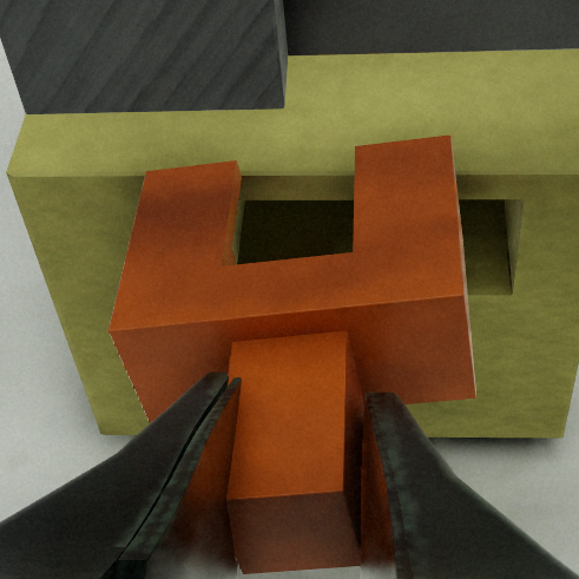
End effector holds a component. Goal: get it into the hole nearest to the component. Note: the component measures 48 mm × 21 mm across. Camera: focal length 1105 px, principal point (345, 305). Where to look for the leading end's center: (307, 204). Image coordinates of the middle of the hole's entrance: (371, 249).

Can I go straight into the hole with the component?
No. Tilt the component's tail end 5 degrees away from the camera, pivoting on its leading end. Turn it 7 degrees clockwise, as seen from its tail end. Shift the component 11.0 mm right and 16.3 mm away from the camera. Then slide it straight in.

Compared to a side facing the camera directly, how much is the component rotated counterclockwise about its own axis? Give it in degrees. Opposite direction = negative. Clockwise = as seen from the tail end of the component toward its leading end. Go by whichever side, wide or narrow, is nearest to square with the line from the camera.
13

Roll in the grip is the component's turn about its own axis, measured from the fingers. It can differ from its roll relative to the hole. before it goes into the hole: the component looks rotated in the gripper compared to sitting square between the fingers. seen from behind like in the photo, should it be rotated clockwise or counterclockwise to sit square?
clockwise

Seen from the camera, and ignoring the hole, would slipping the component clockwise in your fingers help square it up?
Yes

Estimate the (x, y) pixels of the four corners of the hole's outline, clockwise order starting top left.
(217, 200), (524, 199), (512, 295), (233, 295)

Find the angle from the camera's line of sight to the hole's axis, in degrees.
47 degrees

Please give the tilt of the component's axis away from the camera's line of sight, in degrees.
40 degrees

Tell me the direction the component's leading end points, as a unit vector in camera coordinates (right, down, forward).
[0.02, -0.70, 0.71]

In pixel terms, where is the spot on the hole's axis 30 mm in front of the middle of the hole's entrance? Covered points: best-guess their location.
(368, 388)

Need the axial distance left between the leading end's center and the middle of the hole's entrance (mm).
6.0 mm

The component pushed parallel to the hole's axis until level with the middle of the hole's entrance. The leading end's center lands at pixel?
(309, 178)
